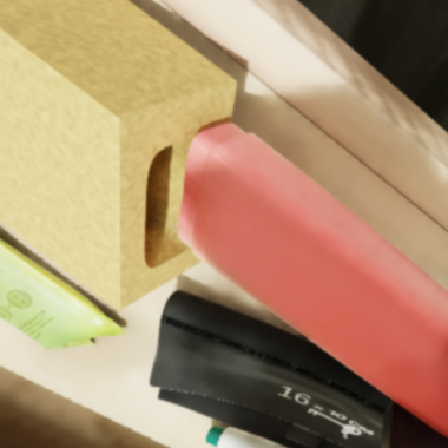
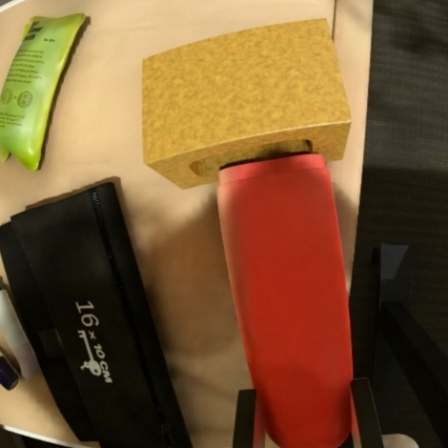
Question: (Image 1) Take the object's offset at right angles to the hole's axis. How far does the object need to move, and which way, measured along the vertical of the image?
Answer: 10.3 mm toward the bottom
